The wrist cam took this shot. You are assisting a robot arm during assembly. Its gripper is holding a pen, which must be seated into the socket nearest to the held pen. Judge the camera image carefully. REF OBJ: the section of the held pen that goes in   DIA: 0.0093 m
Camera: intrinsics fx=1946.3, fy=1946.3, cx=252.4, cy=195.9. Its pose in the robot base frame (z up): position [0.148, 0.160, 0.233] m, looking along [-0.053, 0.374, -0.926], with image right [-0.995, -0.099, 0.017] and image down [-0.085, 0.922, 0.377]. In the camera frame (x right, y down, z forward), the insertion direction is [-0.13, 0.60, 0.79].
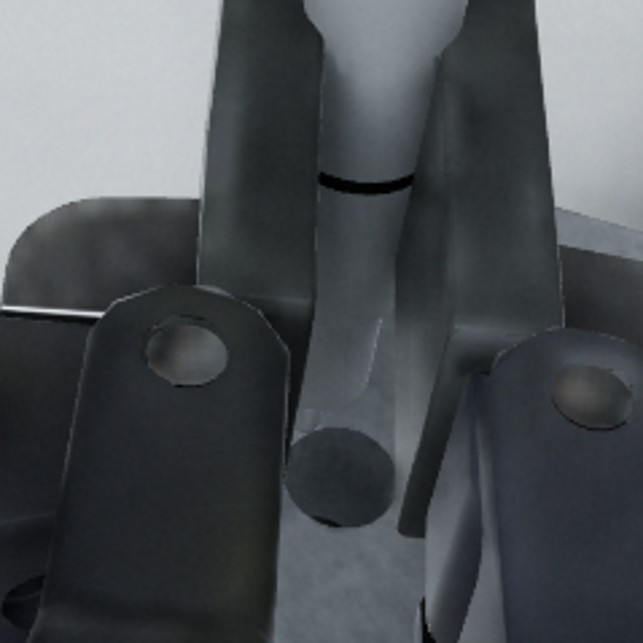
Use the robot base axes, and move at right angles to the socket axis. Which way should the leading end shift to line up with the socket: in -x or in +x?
-x
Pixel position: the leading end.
[303, 428]
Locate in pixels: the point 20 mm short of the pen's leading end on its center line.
[331, 263]
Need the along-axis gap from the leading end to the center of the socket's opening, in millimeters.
6.2 mm
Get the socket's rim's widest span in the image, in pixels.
117 px
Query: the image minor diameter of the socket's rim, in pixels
99 px
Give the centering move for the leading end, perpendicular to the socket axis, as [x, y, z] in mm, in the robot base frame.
[-4.3, 0.6, 0.7]
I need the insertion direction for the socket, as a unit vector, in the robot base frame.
[0.03, 0.86, -0.51]
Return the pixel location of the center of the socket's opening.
[340, 476]
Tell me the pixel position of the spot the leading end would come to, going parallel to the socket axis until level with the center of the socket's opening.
[293, 463]
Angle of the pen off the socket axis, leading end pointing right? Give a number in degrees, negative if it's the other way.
4
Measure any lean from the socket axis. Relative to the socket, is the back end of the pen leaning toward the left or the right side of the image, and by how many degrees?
Toward the left side, 4 degrees
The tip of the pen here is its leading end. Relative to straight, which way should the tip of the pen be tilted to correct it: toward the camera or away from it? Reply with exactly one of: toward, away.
away
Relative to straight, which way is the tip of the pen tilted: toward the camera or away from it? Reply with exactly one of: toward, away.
toward
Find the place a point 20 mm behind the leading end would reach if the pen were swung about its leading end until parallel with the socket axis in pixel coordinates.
[339, 300]
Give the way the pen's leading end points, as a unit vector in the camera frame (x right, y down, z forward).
[-0.10, 0.74, 0.66]
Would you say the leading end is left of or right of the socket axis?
left
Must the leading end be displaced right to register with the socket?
yes
